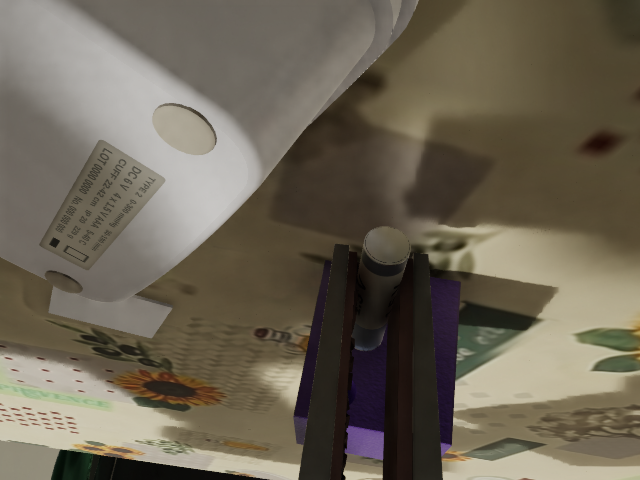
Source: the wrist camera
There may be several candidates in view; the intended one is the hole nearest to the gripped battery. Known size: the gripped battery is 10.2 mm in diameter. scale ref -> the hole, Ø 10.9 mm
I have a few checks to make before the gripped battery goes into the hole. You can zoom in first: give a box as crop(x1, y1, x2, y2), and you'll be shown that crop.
crop(270, 250, 450, 430)
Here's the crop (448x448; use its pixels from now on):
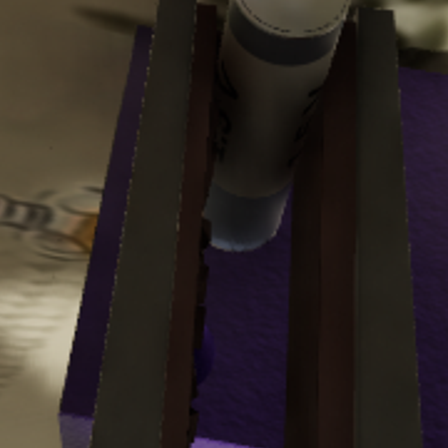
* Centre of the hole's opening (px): (172, 350)
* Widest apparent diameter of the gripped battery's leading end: 92 px
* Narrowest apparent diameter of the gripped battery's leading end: 82 px
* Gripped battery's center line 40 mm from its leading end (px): (286, 12)
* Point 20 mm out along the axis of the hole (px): (179, 298)
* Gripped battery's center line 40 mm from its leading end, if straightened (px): (266, 41)
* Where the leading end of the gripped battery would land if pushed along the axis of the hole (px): (216, 304)
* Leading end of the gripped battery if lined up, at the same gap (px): (182, 266)
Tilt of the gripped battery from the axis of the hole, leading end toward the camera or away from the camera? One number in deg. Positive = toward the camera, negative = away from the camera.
5
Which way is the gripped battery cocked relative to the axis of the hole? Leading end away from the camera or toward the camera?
Toward
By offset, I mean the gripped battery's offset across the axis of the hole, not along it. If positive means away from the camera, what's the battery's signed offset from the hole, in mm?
+6.9 mm
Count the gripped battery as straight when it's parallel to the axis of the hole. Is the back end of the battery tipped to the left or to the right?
right
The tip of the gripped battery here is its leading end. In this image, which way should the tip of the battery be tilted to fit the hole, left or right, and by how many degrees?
Right, 2 degrees
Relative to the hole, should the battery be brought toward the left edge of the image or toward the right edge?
It should be brought toward the left edge.
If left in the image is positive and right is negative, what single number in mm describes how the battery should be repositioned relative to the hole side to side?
+4.6 mm
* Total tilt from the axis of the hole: 5°
